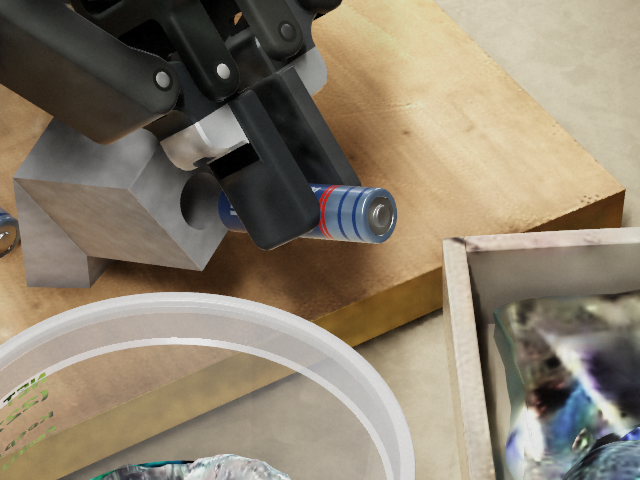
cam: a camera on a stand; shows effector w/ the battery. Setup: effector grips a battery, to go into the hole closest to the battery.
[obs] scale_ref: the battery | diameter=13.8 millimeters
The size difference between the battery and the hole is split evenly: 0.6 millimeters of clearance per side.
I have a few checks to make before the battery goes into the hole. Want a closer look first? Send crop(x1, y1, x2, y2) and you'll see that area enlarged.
crop(120, 10, 390, 280)
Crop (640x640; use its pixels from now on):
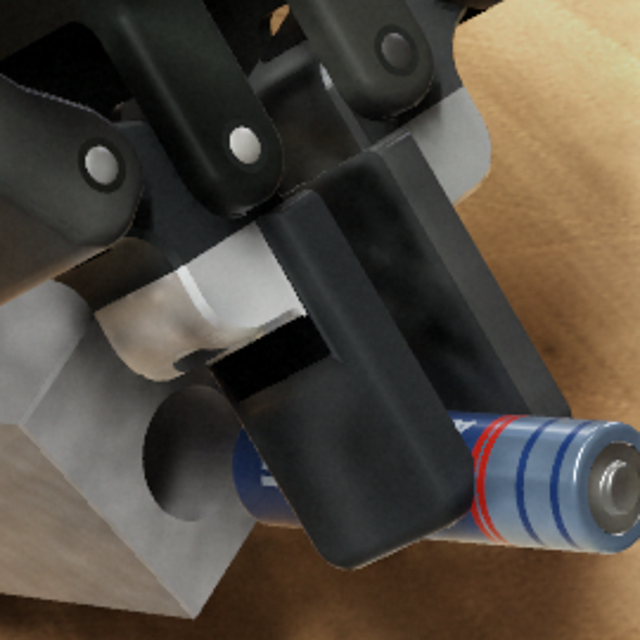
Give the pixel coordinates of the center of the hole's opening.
(193, 453)
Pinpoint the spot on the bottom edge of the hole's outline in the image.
(186, 521)
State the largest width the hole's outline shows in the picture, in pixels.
137 px
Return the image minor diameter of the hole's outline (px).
100 px
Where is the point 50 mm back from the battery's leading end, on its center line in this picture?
(623, 488)
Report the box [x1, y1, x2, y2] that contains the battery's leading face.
[229, 400, 315, 525]
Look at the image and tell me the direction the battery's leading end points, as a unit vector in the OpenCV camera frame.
[-0.75, -0.06, 0.66]
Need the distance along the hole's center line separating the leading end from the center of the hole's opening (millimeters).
8 mm
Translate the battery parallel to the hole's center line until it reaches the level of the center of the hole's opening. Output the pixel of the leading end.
(224, 457)
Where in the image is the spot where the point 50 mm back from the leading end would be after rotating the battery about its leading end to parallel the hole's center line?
(603, 497)
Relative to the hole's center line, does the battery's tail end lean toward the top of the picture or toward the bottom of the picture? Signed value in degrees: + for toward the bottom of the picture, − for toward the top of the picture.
-1.3
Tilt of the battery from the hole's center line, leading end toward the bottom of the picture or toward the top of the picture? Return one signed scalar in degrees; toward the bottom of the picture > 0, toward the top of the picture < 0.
1.3
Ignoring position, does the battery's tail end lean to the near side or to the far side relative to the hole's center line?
Far side
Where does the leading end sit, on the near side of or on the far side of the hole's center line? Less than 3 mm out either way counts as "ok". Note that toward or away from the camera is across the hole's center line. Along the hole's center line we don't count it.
Far side
